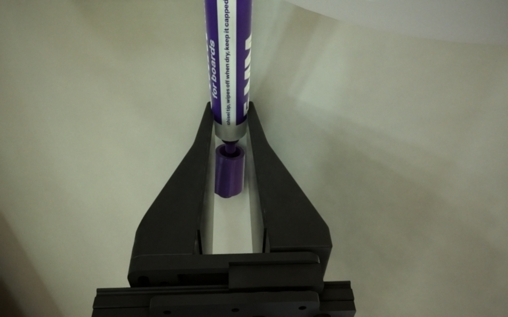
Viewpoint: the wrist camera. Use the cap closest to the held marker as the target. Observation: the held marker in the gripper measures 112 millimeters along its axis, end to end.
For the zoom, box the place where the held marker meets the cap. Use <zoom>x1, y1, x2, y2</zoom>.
<zoom>180, 70, 280, 170</zoom>
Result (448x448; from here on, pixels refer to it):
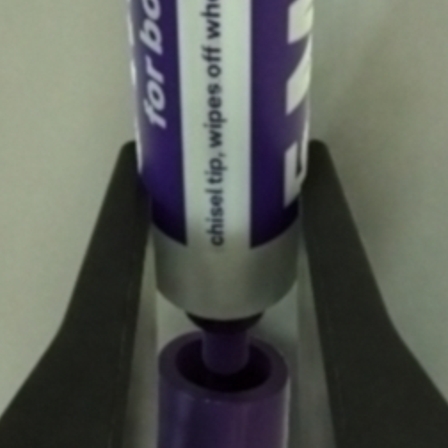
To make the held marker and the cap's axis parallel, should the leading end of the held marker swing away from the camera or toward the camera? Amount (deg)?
Toward, 20.0 deg
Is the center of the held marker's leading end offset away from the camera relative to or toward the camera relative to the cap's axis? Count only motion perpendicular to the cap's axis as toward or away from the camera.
Toward
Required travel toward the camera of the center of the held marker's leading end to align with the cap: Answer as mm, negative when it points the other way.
-2.3
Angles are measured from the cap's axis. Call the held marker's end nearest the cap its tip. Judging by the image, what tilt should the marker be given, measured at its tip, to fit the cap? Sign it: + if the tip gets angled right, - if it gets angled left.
-4.2°
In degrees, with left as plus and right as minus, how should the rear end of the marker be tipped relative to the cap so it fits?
-4.2°
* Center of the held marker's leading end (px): (225, 367)
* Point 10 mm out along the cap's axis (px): (231, 290)
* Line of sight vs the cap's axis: 55.9 deg
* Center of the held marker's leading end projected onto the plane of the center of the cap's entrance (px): (224, 375)
